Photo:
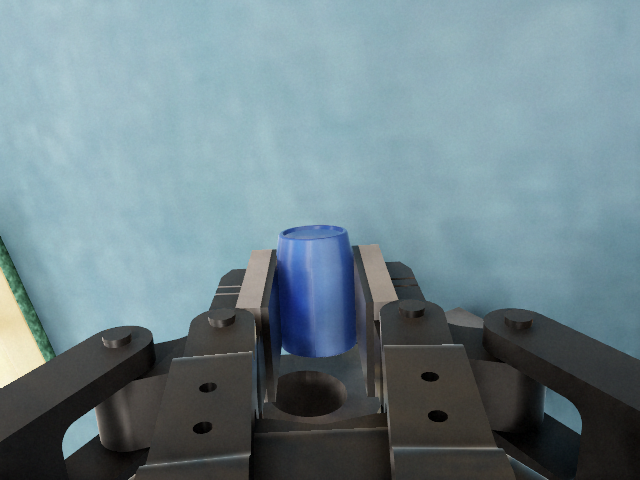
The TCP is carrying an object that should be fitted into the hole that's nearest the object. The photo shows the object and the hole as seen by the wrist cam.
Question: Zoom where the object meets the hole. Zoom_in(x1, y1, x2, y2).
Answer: zoom_in(190, 180, 490, 480)
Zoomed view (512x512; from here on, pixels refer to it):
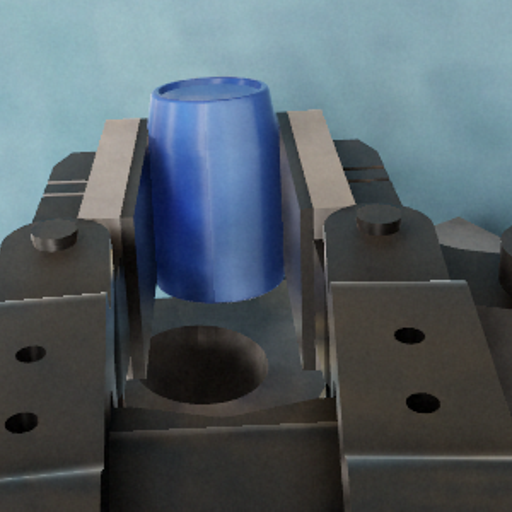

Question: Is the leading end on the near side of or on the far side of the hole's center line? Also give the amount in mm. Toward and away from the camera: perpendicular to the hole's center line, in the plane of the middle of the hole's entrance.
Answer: Far side, 6 mm

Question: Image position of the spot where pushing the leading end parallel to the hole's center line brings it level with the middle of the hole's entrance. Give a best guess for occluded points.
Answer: [218, 338]

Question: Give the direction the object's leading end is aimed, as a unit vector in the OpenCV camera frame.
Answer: [0.05, 0.97, 0.22]

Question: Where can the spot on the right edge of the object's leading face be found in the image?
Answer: [284, 274]

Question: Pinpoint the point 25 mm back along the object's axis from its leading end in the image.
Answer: [211, 114]

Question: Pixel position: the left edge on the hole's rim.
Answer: [133, 360]

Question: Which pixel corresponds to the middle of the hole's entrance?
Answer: [201, 362]

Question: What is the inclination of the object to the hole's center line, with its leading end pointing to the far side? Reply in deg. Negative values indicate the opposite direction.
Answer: -8

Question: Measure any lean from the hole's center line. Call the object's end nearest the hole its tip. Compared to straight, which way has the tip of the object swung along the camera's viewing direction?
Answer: Toward the camera

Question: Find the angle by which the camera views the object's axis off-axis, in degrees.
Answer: 68°

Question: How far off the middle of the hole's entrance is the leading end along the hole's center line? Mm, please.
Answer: 11 mm

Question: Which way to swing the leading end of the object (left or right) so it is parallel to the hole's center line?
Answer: Left

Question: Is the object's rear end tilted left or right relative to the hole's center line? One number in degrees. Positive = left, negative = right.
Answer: 5

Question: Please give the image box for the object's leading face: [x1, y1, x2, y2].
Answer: [155, 254, 284, 304]
